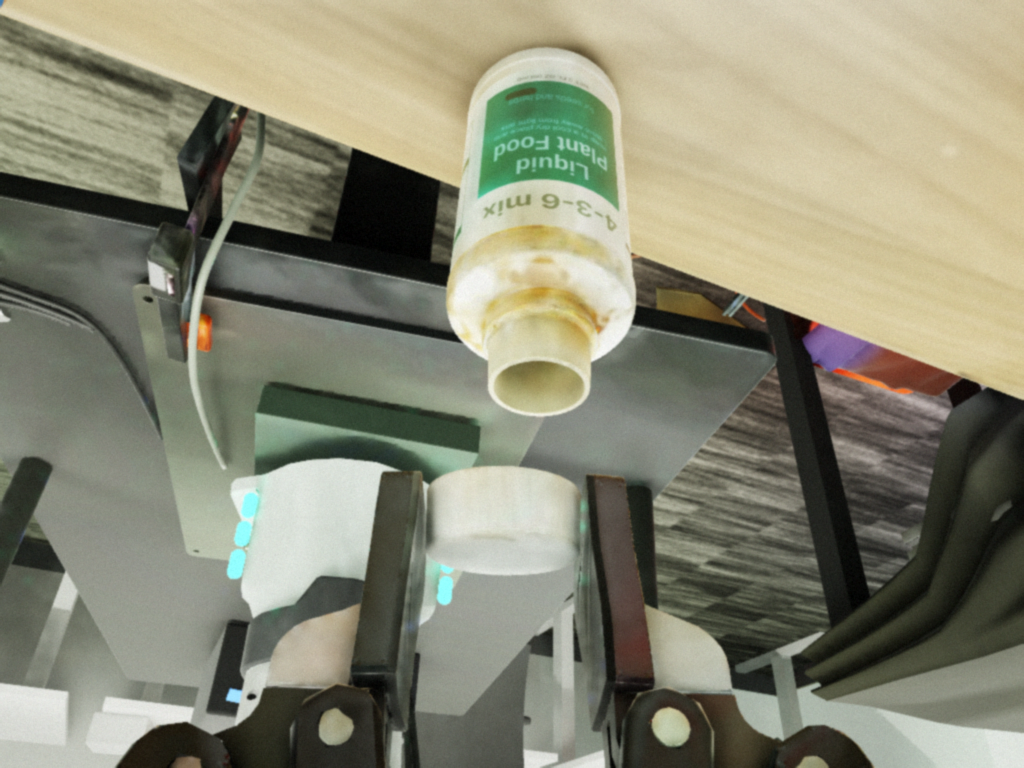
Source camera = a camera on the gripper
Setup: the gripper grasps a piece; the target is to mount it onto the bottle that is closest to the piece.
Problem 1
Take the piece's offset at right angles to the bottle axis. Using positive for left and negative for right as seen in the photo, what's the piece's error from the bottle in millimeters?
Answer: +6.2 mm

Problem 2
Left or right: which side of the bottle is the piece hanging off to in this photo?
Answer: left

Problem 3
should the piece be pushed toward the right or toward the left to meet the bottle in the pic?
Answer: toward the right

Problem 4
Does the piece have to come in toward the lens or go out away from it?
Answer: out

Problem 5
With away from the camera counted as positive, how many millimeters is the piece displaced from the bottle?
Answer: -9.6 mm

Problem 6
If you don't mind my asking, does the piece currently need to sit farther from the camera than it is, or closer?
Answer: farther

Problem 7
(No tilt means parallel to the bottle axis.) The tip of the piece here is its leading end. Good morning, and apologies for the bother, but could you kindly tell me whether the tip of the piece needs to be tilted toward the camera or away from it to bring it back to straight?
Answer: Away

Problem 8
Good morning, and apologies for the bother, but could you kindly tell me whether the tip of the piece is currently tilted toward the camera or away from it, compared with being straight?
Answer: Toward

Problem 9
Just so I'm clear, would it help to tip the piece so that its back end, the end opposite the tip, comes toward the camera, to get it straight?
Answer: Yes
